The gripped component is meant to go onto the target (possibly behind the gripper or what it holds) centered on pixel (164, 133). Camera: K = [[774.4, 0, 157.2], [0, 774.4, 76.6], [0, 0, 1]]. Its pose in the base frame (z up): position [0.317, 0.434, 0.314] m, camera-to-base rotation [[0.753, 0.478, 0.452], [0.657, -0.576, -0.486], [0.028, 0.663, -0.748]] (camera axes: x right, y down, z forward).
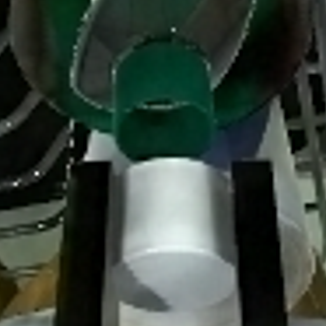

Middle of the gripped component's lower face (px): [170, 194]
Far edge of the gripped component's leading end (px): [171, 227]
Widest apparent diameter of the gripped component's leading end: 126 px
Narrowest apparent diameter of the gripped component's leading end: 70 px
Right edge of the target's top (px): [216, 131]
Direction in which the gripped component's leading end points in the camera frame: [-0.01, -0.74, 0.67]
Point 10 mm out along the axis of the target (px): [166, 172]
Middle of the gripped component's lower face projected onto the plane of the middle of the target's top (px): [167, 143]
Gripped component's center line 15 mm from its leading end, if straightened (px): [173, 262]
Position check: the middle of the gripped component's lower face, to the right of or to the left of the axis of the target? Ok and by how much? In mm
0 mm
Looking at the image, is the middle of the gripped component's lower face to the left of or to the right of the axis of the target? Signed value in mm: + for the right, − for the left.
0
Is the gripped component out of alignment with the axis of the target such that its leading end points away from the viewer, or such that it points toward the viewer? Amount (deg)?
Toward, 6 degrees
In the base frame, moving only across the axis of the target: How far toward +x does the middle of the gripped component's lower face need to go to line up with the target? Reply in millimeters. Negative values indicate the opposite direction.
-2
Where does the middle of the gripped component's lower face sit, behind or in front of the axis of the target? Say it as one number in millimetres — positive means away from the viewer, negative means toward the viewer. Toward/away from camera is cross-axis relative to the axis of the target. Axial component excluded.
3
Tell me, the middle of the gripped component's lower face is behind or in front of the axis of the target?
Behind
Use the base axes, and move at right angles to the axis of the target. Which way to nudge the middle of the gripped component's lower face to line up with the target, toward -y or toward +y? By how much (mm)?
+y, 2 mm
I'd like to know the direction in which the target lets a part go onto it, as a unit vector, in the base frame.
[0.00, 0.00, -1.00]
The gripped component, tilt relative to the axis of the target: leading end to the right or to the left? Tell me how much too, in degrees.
Right, 1 degree
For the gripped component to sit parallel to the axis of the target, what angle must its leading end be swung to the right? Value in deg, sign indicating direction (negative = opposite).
-1
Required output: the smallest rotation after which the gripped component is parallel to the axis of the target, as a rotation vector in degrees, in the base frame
[-5, -4, 0]
